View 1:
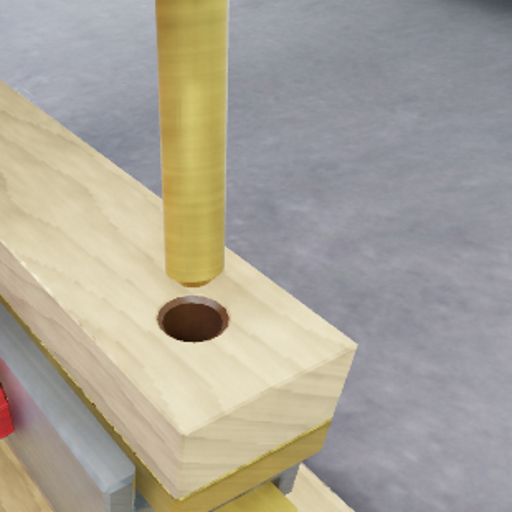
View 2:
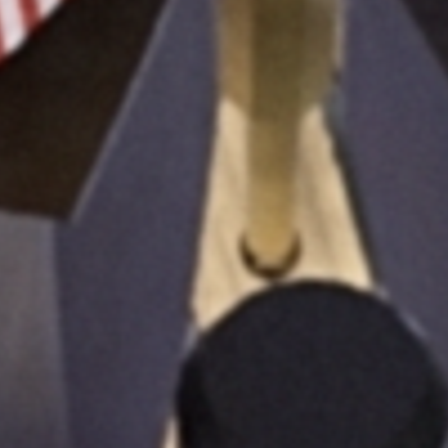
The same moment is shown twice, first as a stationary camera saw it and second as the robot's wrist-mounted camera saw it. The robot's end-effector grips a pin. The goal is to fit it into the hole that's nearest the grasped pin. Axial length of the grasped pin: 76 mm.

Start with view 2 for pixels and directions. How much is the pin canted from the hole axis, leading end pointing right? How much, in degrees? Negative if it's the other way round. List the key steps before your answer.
Leading end at [269, 240]
50 mm back along its center line: [275, 33]
If it were straight, that would be at [271, 158]
The difference has a component of 3.8 px right
At about 10.36 px/mm, that's 3.8 / 10.36 = 0.4 mm
Its back end leans asin(0.4 / 50) = 0° that way
Final answer: 0
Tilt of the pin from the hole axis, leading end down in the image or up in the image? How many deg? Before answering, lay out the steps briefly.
Leading end at [269, 240]
50 mm back along its center line: [275, 33]
If it were straight, that would be at [271, 158]
The difference has a component of 128.2 px up in the image
At about 10.68 px/mm, that's 128.2 / 10.68 = 12.0 mm
Its back end leans asin(12.0 / 50) = 14° that way, so its leading end points down in the image
Final answer: down, 14°
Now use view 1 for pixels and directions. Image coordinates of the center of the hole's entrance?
[192, 317]
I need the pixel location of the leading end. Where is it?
[194, 280]
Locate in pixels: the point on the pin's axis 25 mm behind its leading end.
[191, 20]
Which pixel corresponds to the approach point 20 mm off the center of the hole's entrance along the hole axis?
[208, 155]
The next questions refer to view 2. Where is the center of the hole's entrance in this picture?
[270, 246]
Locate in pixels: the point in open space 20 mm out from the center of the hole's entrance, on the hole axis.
[271, 220]
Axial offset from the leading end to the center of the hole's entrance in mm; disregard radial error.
5.3 mm
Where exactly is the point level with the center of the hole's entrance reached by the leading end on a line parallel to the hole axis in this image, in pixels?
[269, 246]
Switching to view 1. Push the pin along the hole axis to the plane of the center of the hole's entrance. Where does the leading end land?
[191, 317]
